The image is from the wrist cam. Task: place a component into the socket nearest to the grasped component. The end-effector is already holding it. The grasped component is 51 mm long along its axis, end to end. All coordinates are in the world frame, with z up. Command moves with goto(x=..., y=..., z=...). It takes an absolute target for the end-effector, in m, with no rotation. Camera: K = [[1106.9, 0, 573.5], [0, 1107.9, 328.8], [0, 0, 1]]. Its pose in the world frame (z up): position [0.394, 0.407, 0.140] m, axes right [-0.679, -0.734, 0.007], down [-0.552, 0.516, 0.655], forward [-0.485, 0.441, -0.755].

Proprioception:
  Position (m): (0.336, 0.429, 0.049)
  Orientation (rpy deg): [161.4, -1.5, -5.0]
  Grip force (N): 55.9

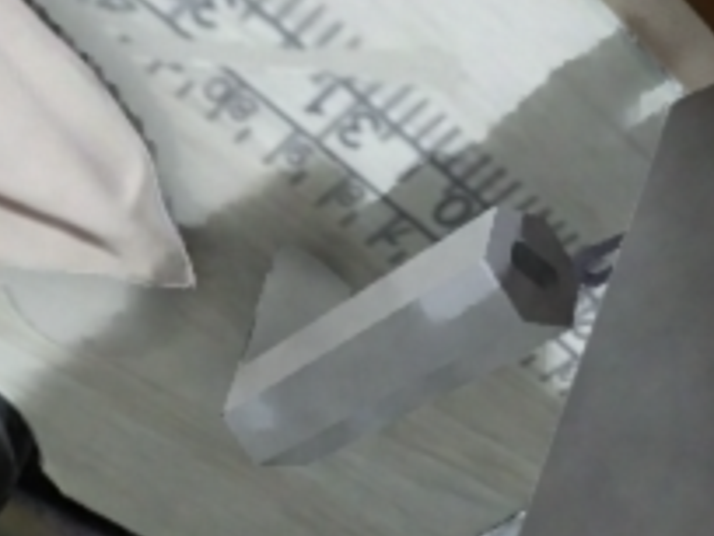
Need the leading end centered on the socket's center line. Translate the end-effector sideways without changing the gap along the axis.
goto(x=0.339, y=0.429, z=0.048)
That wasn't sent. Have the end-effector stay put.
goto(x=0.336, y=0.429, z=0.049)
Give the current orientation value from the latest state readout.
[161.4, -1.5, -5.0]
